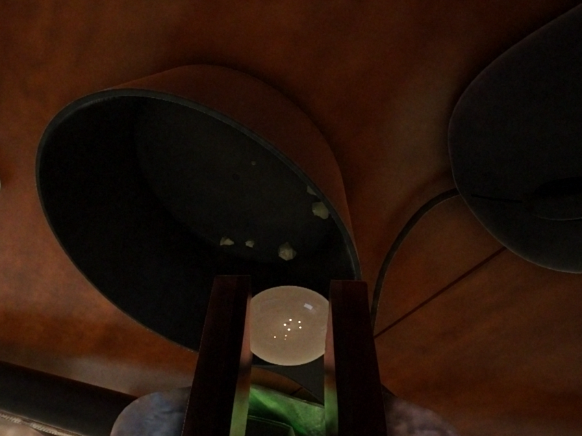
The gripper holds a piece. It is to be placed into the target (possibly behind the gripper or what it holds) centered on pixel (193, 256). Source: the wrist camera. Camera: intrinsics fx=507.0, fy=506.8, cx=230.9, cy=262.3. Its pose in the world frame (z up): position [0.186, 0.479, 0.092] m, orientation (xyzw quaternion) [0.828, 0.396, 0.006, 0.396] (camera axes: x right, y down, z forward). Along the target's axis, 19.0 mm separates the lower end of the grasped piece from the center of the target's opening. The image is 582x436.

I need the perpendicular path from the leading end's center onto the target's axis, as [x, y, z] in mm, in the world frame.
[-14.3, -26.8, 0.0]

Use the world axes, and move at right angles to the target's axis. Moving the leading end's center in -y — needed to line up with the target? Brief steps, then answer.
Move right ≈ -25.3 mm, along [0.88, 0.47, 0.00]
Move away from the camera ≈ 16.9 mm, along [0.47, -0.88, 0.00]
y: -25.3 × 0.47 + 16.9 × -0.88 = -26.8 mm
=> Yes

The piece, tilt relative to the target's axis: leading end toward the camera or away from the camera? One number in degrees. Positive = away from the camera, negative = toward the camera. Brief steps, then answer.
Leading end at (288, 311)
10 mm back along its center line: (287, 349)
If it were straight, that would be at (277, 348)
The difference has a component of 2.6 px toward the camera
At about 3.12 px/mm, that's 2.6 / 3.12 = 0.8 mm
Its back end leans asin(0.8 / 10) = 5° that way, so its leading end points away from the camera
=> 5

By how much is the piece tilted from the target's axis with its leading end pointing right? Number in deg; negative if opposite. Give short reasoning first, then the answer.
Leading end at (288, 311)
10 mm back along its center line: (287, 349)
If it were straight, that would be at (277, 348)
The difference has a component of 9.8 px right
At about 5.13 px/mm, that's 9.8 / 5.13 = 1.9 mm
Its back end leans asin(1.9 / 10) = 11° that way, so its leading end points left
=> -11

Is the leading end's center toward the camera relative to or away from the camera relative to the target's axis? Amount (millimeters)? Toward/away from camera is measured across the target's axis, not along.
Toward, 16.9 mm

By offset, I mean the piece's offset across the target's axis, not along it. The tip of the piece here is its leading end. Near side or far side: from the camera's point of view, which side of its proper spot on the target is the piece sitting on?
Near side

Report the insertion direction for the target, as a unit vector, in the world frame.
[0.00, 0.00, -1.00]
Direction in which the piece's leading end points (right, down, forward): [0.10, -0.67, 0.74]
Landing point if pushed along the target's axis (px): (306, 252)
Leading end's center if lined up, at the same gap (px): (165, 308)
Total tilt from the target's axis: 12 deg
